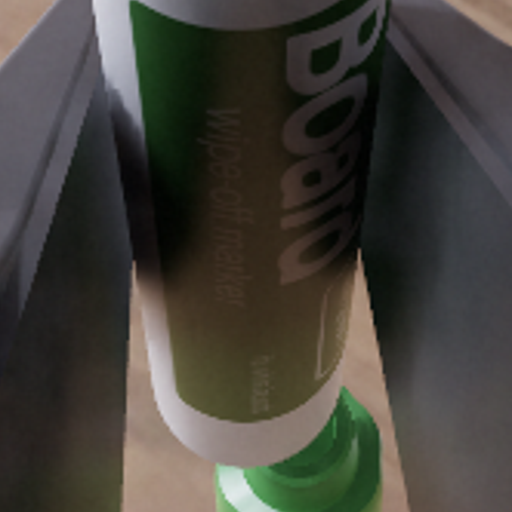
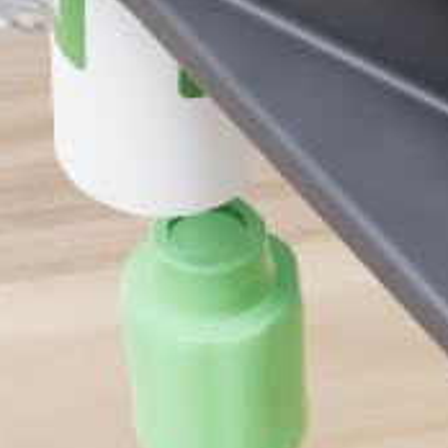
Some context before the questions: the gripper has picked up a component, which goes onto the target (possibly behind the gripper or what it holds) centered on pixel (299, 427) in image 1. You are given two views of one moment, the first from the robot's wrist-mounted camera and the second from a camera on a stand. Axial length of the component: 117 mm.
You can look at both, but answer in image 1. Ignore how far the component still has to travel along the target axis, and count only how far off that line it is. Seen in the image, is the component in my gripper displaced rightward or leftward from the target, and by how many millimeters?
Leftward, 4.7 mm
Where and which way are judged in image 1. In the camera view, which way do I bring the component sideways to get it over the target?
To the right
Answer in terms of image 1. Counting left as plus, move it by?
-4.7 mm
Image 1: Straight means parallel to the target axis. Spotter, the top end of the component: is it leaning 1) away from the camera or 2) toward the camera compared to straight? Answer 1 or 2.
2
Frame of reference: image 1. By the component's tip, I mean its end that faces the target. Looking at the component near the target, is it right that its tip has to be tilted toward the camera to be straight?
Yes
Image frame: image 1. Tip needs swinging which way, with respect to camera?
Toward the camera.
